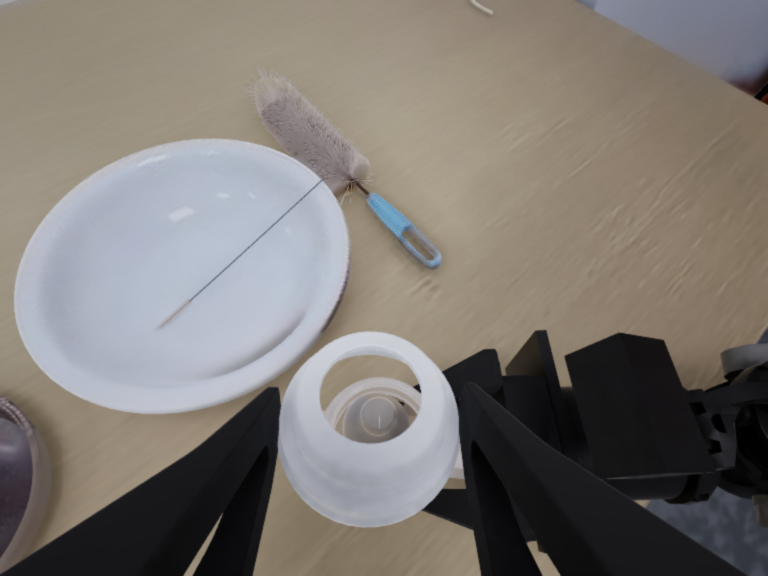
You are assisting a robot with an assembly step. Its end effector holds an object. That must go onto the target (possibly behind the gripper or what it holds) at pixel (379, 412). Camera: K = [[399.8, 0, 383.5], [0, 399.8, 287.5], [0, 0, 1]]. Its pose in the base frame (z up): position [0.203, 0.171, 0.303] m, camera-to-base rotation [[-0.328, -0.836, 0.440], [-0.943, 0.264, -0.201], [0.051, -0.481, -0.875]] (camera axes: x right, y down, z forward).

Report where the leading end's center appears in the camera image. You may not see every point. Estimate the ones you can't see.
(369, 425)

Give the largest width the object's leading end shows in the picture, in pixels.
181 px

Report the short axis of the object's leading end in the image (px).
178 px

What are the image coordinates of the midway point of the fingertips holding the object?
(370, 401)

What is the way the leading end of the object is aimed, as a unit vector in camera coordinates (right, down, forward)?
[-0.05, 0.62, 0.78]

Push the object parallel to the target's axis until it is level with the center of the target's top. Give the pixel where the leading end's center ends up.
(368, 431)

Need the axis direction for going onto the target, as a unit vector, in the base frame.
[0.00, 0.00, -1.00]

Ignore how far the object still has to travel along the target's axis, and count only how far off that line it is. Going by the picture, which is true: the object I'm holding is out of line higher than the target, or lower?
lower

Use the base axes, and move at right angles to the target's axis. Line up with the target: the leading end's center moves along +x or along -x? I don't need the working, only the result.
+x

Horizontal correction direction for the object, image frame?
right

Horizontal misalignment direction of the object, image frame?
left

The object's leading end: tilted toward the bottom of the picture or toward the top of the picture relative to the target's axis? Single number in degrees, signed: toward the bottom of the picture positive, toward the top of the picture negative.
10

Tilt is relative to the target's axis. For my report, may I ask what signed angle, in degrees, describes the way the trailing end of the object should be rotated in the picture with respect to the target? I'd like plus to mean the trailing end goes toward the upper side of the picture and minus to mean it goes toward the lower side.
-10°

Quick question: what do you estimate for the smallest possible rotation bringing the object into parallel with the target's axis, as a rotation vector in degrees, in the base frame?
[-3, -9, 0]

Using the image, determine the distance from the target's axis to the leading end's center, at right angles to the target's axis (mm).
6.6 mm
